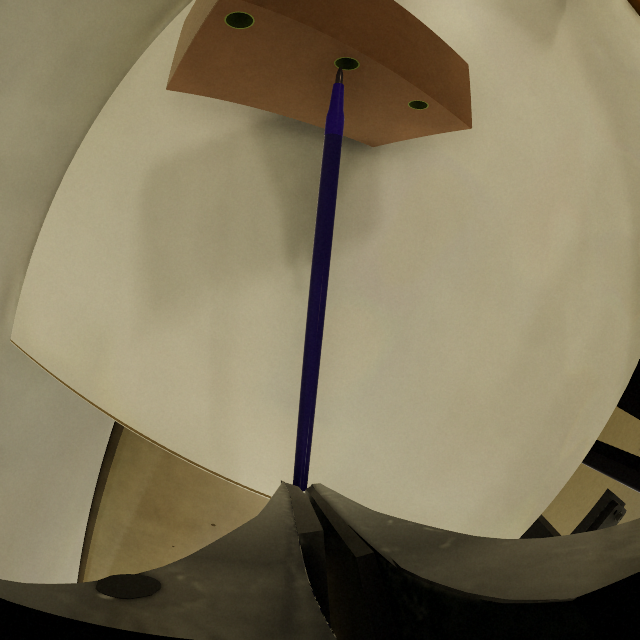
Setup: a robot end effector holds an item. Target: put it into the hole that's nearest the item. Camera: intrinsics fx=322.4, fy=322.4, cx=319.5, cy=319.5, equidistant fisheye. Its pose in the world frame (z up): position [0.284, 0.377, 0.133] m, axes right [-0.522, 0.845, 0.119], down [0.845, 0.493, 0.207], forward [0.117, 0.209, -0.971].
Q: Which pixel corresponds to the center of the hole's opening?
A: (346, 63)

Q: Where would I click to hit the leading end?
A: (340, 67)

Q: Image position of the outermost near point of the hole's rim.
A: (347, 57)

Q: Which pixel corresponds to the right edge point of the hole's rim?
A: (358, 64)

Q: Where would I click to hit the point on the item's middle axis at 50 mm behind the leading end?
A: (320, 269)

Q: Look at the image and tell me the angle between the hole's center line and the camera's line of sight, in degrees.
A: 56°

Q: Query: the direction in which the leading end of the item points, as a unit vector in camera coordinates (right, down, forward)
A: [0.10, -0.97, -0.20]

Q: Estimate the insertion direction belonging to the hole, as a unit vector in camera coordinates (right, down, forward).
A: [0.07, -0.98, -0.20]

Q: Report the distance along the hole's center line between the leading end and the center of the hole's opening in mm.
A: 2.7 mm

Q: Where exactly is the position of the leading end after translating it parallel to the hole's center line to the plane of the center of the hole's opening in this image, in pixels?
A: (341, 59)

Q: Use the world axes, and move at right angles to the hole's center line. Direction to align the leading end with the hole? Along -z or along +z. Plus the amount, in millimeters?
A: -z, 1.8 mm

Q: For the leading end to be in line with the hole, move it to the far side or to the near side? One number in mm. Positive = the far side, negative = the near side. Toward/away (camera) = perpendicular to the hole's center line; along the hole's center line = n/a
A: 2.0

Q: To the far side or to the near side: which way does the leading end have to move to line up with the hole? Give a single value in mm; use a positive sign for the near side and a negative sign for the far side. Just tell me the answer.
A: -2.0

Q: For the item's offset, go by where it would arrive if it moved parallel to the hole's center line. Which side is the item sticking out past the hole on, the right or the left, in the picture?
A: left

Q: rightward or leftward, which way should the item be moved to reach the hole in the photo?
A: rightward

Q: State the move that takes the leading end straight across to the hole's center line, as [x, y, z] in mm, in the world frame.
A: [-0.8, 1.6, -1.8]

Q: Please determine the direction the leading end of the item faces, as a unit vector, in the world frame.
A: [-0.90, -0.44, 0.00]

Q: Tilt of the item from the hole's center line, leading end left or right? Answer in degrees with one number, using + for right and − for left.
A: 1

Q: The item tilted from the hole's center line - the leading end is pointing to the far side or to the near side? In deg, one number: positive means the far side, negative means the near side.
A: 0
